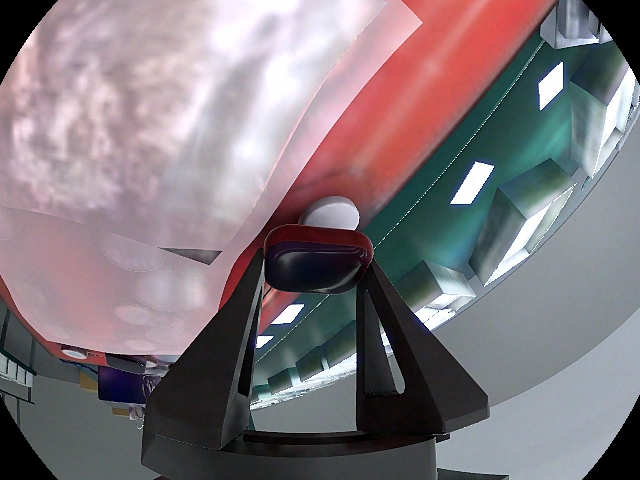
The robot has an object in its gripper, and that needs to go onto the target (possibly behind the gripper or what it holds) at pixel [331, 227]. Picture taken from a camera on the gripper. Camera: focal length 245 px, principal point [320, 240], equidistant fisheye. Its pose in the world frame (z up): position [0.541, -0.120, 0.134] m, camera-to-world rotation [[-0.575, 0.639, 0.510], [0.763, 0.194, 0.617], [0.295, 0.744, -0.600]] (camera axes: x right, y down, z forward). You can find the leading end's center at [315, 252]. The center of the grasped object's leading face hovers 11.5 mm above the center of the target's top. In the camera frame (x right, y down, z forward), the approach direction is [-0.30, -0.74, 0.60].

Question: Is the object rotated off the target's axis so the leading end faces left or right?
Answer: right
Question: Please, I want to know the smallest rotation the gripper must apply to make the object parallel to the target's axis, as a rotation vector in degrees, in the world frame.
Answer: [-13, -8, 0]
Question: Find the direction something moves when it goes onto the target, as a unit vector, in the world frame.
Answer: [0.00, 0.00, -1.00]
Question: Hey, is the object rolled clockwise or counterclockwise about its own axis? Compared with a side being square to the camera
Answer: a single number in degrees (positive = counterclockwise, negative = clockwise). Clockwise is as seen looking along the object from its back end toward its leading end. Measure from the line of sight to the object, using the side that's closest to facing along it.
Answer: -10
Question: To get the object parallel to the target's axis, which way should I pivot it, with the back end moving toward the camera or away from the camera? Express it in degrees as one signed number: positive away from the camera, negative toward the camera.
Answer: 5
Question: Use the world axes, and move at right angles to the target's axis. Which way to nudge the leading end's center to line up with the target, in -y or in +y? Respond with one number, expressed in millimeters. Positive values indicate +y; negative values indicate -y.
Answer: 8.8
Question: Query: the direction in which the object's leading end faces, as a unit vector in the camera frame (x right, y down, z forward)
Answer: [-0.04, -0.77, 0.64]
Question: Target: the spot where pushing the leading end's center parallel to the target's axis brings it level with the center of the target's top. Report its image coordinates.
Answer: [308, 233]
